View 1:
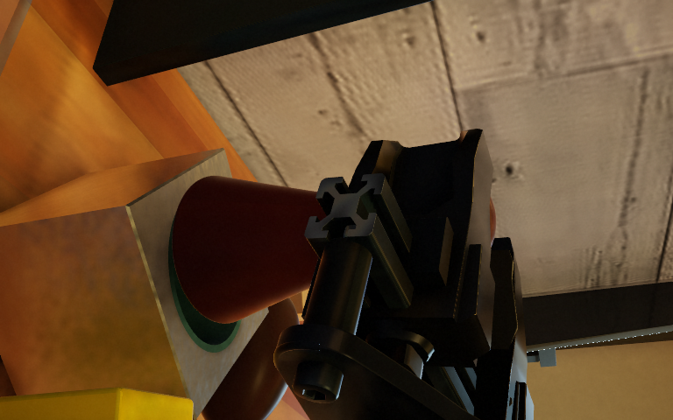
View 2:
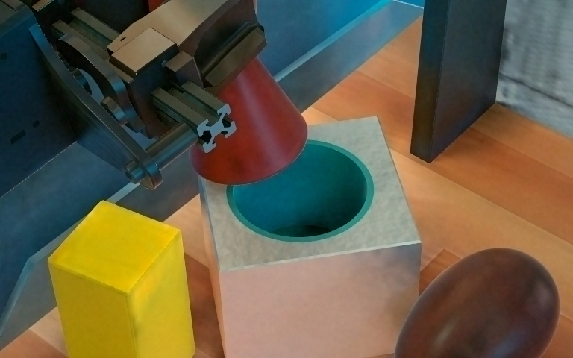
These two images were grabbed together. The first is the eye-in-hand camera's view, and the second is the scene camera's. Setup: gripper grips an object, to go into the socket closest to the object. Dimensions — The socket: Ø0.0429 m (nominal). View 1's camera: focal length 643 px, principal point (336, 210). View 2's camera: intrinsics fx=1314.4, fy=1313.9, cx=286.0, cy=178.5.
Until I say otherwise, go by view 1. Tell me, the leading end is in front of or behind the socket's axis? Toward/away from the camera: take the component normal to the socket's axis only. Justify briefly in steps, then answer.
View 1: leading end at (220, 249), socket at (211, 270)
View 2: leading end at (248, 144), socket at (300, 188)
Let g be the gap along the axis, d the offset away from view 1's camera, and s the offset downward in view 1
s ≈ -5.6 mm
In view 1 it looks 3.1 mm out along the axis: 0.89 g + 0.45 d + 0.01 s = 3.1
In view 2 it looks -15.9 mm across the axis (right is positive): 0.99 d - 0.17 s = -15.9
Solving: g = 12.2 mm, d = -17.0 mm
=> In front
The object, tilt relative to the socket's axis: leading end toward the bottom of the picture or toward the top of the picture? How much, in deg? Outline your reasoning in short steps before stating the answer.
Leading end at (220, 249)
50 mm back along its center line: (396, 226)
If it were straight, that would be at (407, 222)
The difference has a component of 2.9 px toward the bottom of the picture
At about 4.24 px/mm, that's 2.9 / 4.24 = 0.7 mm
Its rear end leans asin(0.7 / 50) = 1° that way, so its leading end points toward the top of the picture
=> Up, 1°
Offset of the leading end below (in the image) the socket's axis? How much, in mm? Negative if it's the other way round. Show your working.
Leading end at (220, 249), socket at (211, 270)
Gap along the axis ≈ 12.2 mm
Pushed straight in, it lands at (179, 254)
Its miss has a component of 19.9 px toward the top of the picture
Scale that way ≈ 3.56 px/mm
Offset = 19.9 / 3.56 = 5.6 mm
=> -5.6
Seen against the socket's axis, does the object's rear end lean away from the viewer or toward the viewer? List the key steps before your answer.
If it were straight, the object would be seen about 64° from end-on
It's seen about 53° from end-on
Its rear end leans 64 - 53 = 11° toward the viewer, so its leading end points away from the viewer
=> Toward
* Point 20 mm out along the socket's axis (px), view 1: (274, 262)
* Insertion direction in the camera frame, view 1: [-0.95, 0.15, 0.26]
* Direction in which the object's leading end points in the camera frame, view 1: [-0.89, 0.13, 0.45]
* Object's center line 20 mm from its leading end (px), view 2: (233, 96)
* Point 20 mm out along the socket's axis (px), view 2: (298, 142)
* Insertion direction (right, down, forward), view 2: [0.03, 0.72, 0.69]
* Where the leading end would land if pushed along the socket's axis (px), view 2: (250, 172)
